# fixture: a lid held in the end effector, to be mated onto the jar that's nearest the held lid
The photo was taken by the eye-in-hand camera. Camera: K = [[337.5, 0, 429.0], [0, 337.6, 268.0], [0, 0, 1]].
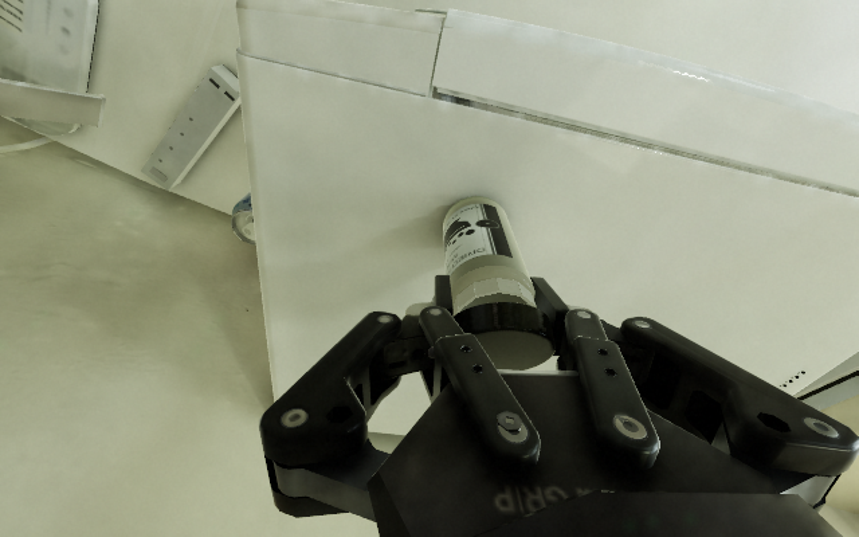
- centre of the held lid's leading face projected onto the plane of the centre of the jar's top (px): [494, 318]
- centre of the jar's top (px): [495, 322]
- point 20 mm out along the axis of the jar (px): [503, 358]
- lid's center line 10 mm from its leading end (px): [499, 350]
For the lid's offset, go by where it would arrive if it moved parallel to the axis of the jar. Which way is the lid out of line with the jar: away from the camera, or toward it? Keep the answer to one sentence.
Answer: It is out of line toward the camera.
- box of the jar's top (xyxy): [453, 291, 538, 350]
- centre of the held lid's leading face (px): [496, 329]
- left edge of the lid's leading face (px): [446, 334]
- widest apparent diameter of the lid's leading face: 105 px
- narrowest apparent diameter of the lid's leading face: 48 px
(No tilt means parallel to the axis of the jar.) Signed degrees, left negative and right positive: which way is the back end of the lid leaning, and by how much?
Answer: -5°
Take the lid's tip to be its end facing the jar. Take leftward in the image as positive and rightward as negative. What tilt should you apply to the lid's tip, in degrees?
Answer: 5°
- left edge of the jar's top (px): [453, 330]
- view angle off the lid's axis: 63 deg
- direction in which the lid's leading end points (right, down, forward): [0.02, -0.79, 0.61]
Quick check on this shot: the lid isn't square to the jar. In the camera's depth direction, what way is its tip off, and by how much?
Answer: Toward the camera, 14°
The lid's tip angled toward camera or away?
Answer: toward
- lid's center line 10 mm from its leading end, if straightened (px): [500, 347]
